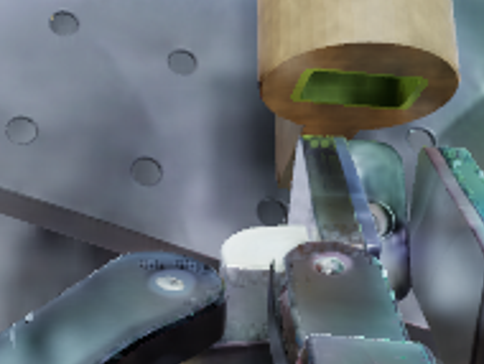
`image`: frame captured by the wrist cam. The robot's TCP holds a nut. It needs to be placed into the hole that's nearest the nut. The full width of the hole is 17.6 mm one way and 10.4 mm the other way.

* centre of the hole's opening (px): (358, 89)
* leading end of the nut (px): (361, 144)
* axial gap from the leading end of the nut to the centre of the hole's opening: 8.5 mm
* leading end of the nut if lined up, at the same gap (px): (361, 138)
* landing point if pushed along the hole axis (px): (358, 96)
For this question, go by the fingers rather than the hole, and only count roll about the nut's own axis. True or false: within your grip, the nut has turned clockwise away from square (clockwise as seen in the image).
True
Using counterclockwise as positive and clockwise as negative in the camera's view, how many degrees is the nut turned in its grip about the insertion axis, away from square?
-9°
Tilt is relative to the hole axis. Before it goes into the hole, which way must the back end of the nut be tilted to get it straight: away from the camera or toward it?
The back end must be tilted 6° toward the camera.
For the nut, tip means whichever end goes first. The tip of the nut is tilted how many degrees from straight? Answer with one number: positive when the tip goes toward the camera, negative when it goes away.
+6°
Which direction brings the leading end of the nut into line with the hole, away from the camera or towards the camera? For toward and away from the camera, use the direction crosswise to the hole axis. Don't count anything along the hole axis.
towards
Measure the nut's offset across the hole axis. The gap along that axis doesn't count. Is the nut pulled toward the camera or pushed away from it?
pushed
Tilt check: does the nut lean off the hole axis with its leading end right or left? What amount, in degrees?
0 deg
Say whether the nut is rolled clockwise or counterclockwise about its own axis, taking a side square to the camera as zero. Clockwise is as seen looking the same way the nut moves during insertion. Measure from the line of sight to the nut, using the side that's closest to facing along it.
clockwise
